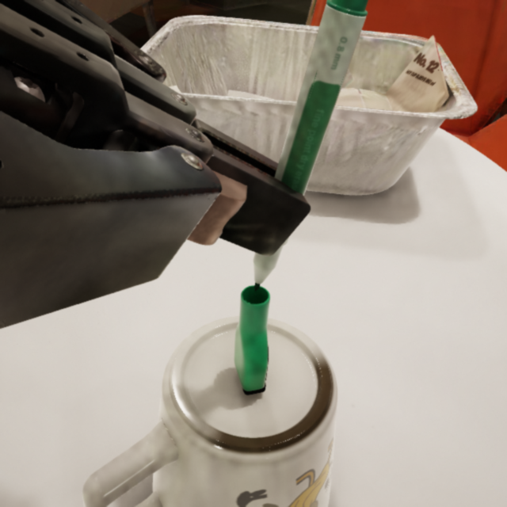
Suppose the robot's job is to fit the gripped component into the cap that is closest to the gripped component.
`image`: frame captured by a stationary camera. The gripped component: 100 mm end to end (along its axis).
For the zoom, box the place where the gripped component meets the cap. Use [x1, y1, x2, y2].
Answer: [210, 240, 310, 340]
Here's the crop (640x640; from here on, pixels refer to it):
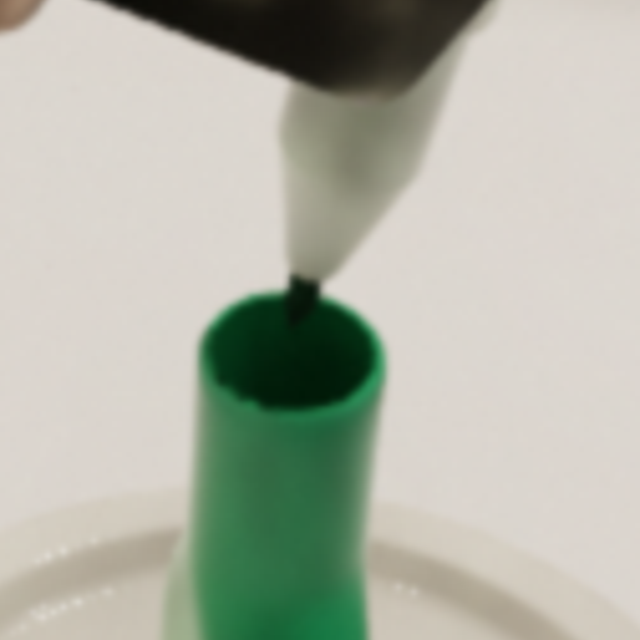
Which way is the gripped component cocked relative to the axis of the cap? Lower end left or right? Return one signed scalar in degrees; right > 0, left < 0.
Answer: -9.9
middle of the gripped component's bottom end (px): (290, 329)
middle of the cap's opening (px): (292, 351)
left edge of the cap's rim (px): (209, 344)
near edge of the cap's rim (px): (287, 410)
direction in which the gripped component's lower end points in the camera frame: [-0.23, 0.77, 0.60]
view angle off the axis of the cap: 46.5 degrees
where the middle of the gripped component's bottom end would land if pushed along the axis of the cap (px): (288, 348)
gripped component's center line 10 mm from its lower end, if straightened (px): (301, 194)
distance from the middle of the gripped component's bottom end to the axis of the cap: 0.3 mm
